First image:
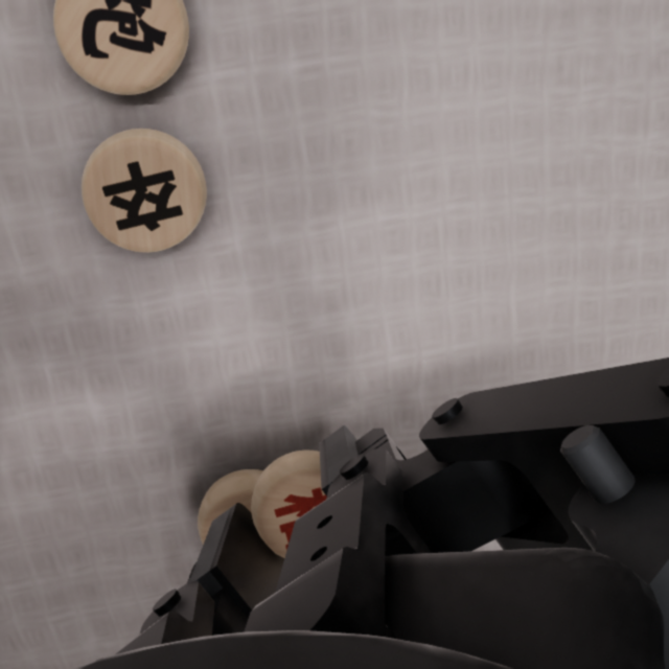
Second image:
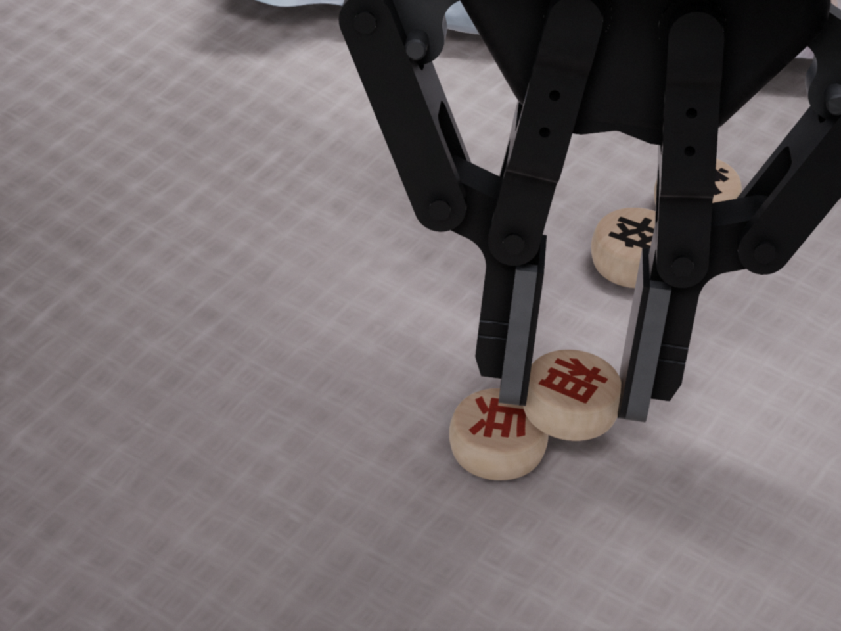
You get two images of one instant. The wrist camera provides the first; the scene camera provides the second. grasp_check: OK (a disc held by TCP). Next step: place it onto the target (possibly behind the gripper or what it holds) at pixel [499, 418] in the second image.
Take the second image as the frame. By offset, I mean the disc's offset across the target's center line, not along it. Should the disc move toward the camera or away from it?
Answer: toward
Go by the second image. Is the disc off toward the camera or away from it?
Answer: away
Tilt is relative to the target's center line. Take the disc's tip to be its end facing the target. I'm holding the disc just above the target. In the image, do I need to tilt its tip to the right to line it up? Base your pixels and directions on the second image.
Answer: Yes
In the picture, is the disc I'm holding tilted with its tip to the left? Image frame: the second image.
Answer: Yes
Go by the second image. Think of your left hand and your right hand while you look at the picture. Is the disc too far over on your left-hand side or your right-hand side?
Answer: It's too far over on the right-hand side.
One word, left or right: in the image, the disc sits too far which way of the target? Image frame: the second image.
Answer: right
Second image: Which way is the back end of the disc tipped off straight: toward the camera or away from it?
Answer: The back end is tipped away from the camera.
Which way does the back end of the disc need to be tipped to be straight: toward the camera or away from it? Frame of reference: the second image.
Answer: The back end needs to be tipped toward the camera.
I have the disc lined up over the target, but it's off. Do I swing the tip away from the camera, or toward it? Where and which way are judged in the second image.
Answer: Away from the camera.
